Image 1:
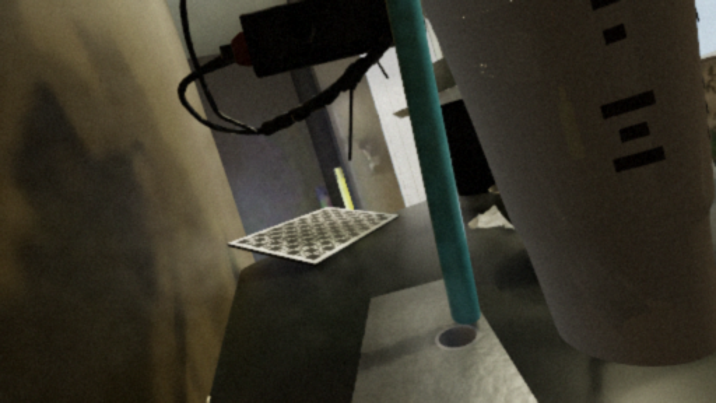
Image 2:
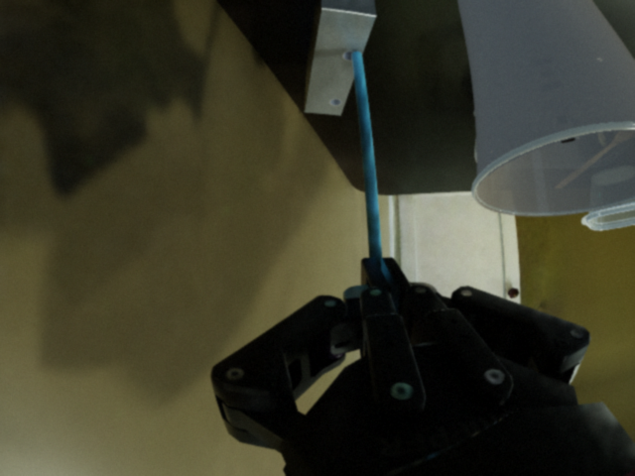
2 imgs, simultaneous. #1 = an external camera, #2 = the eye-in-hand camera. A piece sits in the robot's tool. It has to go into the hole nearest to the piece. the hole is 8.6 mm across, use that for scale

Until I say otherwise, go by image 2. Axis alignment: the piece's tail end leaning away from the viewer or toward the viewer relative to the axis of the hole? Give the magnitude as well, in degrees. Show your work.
Leading end at [356, 53]
50 mm back along its center line: [364, 119]
If it were straight, that would be at [359, 115]
The difference has a component of 3.9 px away from the viewer
At about 0.9 px/mm, that's 3.9 / 0.9 = 4.3 mm
Its tail end leans asin(4.3 / 50) = 5° that way, so its leading end points toward the viewer
Answer: 5° away
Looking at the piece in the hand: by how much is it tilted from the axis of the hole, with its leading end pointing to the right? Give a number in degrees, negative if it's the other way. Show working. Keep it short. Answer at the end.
Leading end at [356, 53]
50 mm back along its center line: [364, 119]
If it were straight, that would be at [359, 115]
The difference has a component of 5.2 px to the right
At about 1.71 px/mm, that's 5.2 / 1.71 = 3.0 mm
Its tail end leans asin(3.0 / 50) = 3° that way, so its leading end points to the left
Answer: -3
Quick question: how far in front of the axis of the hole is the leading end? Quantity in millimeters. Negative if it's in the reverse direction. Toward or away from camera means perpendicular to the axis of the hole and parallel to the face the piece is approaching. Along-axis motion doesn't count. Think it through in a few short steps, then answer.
Image 2: leading end at [356, 53], hole at [349, 55]
Image 1: leading end at [466, 318], hole at [457, 336]
Let g be the gap along the axis, d the offset away from image 2's camera, and s the offset to the right in image 2
s ≈ 4.4 mm
In image 2 it looks -1.4 mm out along the axis: 0.73 g + 0.68 d - 0.01 s = -1.4
In image 1 it looks 3.4 mm out along the axis: 0.87 g - 0.47 d + 0.13 s = 3.4
Solving: g = 1.4 mm, d = -3.5 mm
Answer: +3.5
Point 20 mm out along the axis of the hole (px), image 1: [432, 254]
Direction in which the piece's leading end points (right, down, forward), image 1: [0.23, 0.96, 0.14]
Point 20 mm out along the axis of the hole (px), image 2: [350, 78]
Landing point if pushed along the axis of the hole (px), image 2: [356, 52]
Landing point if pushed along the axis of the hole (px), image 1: [467, 323]
